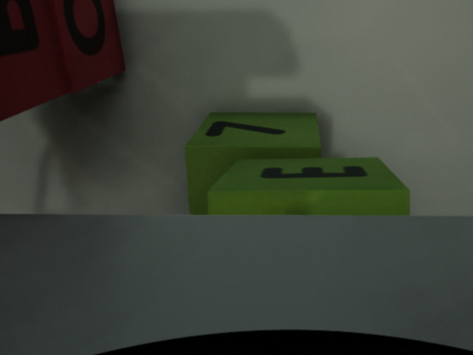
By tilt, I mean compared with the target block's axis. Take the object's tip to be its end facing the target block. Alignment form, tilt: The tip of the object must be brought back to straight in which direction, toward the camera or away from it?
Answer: The tip must be brought back 11.0° toward the camera.
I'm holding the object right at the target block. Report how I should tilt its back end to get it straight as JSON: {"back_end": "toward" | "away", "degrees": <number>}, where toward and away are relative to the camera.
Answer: {"back_end": "away", "degrees": 11.0}
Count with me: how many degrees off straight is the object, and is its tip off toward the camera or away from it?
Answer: 11.0 degrees, away from the camera.
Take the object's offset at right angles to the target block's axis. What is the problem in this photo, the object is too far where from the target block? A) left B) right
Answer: B
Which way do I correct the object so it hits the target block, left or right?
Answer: left
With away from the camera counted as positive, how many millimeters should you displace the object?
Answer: -0.8 mm
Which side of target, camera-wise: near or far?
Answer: Far.
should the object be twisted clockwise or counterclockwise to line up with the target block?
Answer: clockwise
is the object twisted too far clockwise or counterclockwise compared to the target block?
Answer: counterclockwise
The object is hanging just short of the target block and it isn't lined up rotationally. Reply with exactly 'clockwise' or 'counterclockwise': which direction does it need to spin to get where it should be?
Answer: clockwise
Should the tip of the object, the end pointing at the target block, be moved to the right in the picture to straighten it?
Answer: No
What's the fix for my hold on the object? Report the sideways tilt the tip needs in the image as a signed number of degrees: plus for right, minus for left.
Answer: -2.1°
